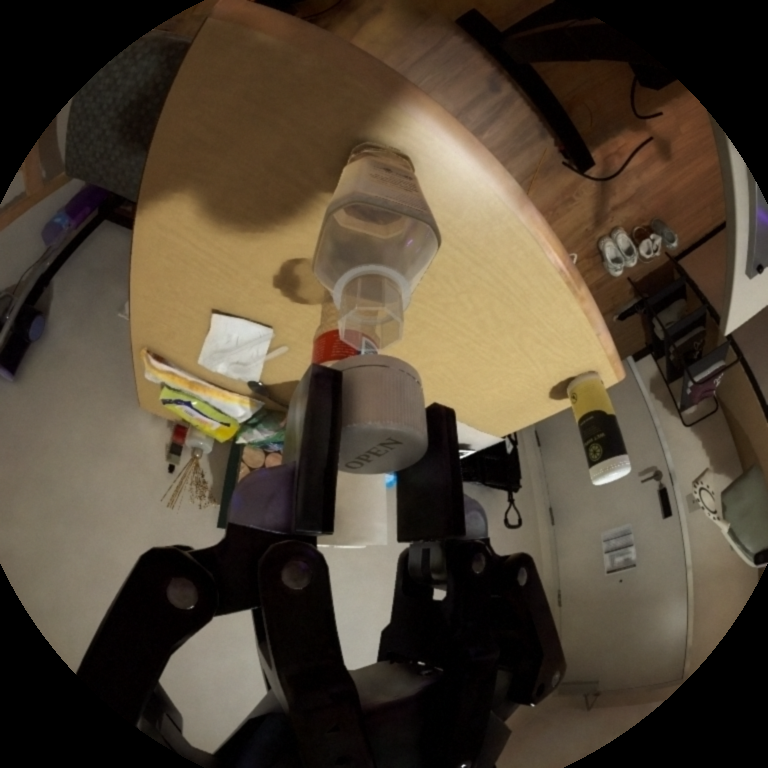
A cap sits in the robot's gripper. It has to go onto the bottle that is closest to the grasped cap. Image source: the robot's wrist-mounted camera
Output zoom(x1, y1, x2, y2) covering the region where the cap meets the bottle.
zoom(240, 220, 510, 490)
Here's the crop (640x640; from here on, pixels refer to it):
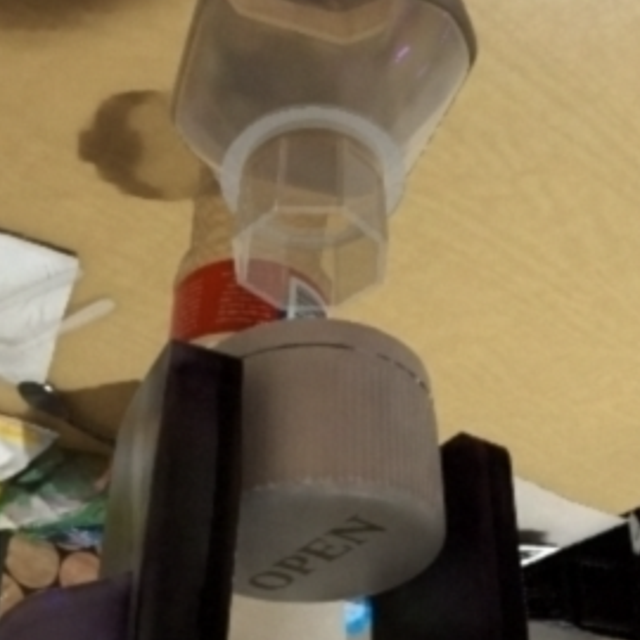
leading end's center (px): [307, 403]
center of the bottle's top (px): [310, 262]
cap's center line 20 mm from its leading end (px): [312, 548]
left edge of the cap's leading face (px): [183, 404]
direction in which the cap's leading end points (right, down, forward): [-0.06, -0.78, 0.63]
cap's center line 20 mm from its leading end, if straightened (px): [304, 555]
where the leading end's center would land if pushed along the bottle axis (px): [311, 236]
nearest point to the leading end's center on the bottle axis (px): [306, 426]
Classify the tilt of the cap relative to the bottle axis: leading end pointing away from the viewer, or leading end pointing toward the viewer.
away
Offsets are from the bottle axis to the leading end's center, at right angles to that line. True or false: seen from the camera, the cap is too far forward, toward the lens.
True
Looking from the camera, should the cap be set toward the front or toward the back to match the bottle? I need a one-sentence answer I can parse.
It should be set toward the back.
